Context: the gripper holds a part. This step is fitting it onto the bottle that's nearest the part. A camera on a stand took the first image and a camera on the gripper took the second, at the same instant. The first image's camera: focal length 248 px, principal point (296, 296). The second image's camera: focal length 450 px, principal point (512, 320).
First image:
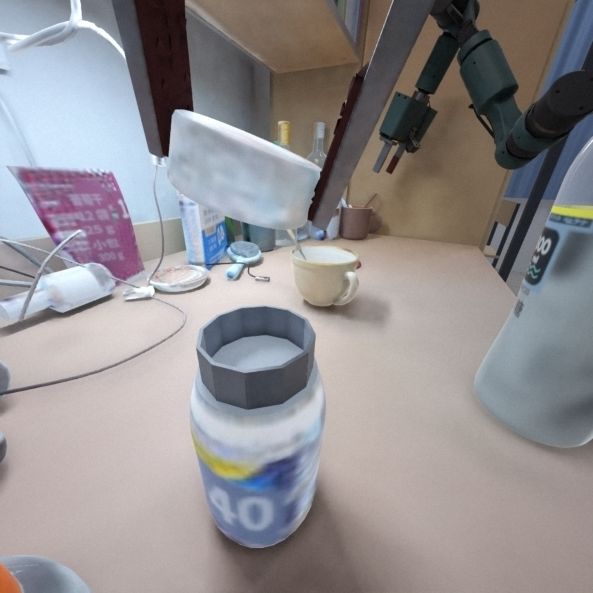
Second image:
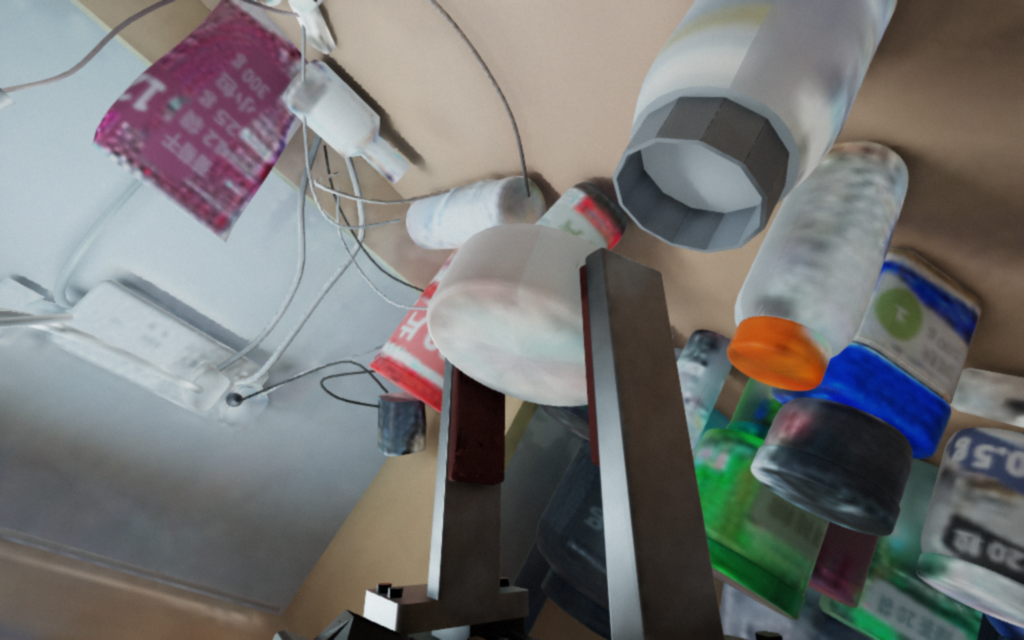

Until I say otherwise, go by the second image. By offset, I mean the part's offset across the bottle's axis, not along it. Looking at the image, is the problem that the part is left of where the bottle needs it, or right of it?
It's left of it.
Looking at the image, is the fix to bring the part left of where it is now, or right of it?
The fix is to bring it right.
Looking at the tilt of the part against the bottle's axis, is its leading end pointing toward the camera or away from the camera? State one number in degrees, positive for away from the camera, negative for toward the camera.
16.8
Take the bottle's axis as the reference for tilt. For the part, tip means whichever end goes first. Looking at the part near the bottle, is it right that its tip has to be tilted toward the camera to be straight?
Yes
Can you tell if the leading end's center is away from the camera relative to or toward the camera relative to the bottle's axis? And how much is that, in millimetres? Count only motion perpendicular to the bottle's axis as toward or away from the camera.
Away, 2 mm
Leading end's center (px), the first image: (242, 198)
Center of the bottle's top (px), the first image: (257, 331)
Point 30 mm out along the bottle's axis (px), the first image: (254, 257)
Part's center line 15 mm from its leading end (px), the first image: (253, 156)
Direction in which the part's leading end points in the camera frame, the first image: [-0.36, 0.78, 0.51]
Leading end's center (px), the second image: (542, 295)
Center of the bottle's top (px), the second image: (683, 201)
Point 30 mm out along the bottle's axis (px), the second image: (638, 281)
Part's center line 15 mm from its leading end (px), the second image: (526, 339)
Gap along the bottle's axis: 47 mm
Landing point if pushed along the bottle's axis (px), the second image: (620, 172)
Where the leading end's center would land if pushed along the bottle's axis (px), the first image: (248, 307)
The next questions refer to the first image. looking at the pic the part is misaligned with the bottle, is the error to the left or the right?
to the left
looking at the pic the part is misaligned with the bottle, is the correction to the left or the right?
to the right
